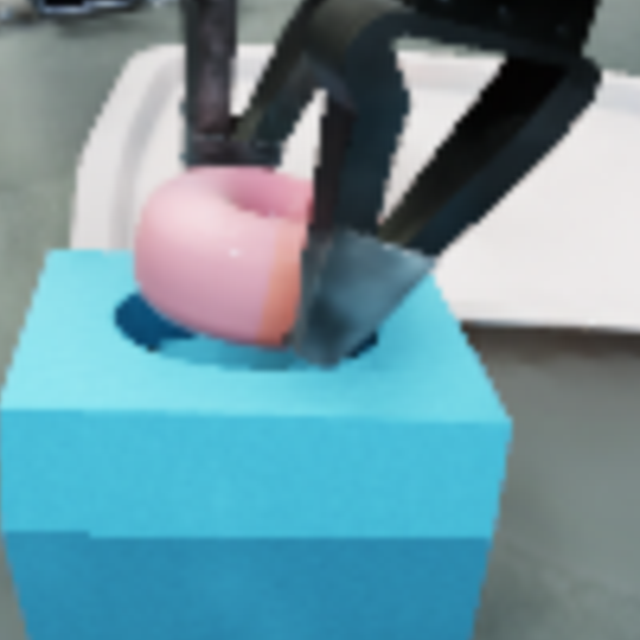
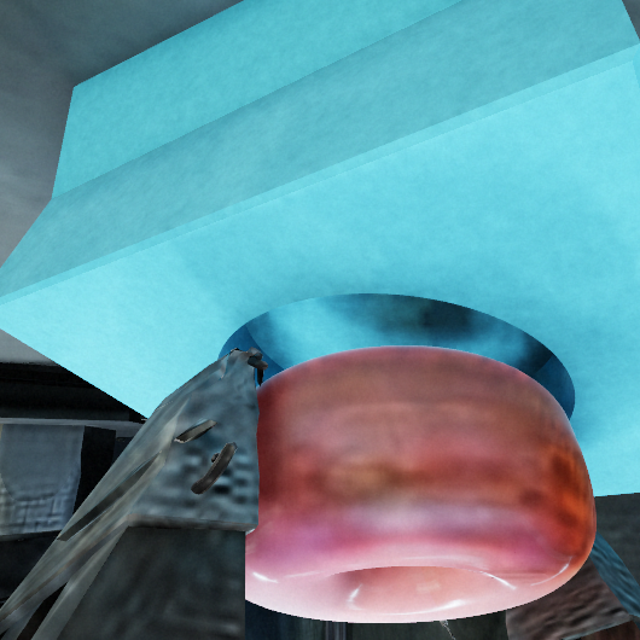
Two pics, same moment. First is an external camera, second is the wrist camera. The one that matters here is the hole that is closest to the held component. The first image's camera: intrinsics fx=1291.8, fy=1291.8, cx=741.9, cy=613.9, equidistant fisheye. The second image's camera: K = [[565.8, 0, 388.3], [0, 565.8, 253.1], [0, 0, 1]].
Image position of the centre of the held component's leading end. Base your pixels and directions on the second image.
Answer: [395, 420]

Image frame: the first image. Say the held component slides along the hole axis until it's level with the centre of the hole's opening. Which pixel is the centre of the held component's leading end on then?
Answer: [250, 319]

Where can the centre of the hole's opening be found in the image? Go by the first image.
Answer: [247, 319]

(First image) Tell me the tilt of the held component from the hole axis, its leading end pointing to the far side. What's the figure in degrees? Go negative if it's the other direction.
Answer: 3

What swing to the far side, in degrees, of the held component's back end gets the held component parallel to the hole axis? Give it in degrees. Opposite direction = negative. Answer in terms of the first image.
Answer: 3

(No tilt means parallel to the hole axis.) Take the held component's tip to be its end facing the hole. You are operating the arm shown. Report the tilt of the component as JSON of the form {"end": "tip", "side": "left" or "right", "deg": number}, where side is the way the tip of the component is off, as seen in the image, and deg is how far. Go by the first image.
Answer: {"end": "tip", "side": "left", "deg": 6}

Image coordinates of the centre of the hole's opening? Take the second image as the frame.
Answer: [392, 404]

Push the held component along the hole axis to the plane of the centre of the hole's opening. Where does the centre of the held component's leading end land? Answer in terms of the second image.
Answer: [396, 404]

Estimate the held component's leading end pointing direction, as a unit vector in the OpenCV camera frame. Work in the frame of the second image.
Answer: [-0.02, -0.74, 0.68]

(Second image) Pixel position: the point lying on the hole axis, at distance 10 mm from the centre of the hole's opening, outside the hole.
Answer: [386, 459]

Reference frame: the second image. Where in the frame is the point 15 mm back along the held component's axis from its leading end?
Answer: [398, 510]

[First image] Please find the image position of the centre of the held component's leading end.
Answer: [251, 307]

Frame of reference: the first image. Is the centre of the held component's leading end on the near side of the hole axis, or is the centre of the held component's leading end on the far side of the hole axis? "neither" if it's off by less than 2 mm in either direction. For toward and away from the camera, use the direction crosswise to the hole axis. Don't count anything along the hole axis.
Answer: neither

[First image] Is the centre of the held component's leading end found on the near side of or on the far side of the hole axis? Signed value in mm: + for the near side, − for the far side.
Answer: 0

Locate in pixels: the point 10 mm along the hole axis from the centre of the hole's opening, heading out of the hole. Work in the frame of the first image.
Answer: [251, 277]

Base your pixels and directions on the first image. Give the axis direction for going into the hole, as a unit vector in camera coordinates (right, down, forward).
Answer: [-0.24, 0.84, 0.48]

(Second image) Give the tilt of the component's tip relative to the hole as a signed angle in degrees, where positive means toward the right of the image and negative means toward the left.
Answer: -6°

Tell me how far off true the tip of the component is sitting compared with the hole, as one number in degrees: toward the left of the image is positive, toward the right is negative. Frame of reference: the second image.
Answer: 6°
